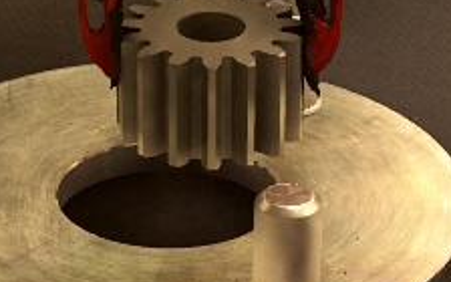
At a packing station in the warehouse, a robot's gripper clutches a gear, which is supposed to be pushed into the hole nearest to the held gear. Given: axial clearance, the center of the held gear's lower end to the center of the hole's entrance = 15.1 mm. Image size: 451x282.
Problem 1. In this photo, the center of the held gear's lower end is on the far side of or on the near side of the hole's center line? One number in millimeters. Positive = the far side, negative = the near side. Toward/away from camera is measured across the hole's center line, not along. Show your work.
Lower end at [210, 126], hole at [168, 192]
Gap along the axis ≈ 15.1 mm
Pushed straight in, it lands at [209, 185]
Its miss has a component of 7.8 px to the far side
Scale that way ≈ 2.08 px/mm
Offset = 7.8 / 2.08 = 3.8 mm
Answer: +3.8
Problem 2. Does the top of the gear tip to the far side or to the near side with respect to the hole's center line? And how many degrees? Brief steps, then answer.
Lower end at [210, 126]
20 mm back along its center line: [210, 47]
If it were straight, that would be at [211, 47]
The difference has a component of 0.1 px to the near side
At about 1.96 px/mm, that's 0.1 / 1.96 = 0.1 mm
Its top leans asin(0.1 / 20) = 0° that way
Answer: 0 degrees
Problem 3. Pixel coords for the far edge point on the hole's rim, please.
[169, 140]
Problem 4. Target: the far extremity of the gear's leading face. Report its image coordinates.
[210, 84]
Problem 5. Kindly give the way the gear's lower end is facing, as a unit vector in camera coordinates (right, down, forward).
[-0.01, 0.89, 0.45]
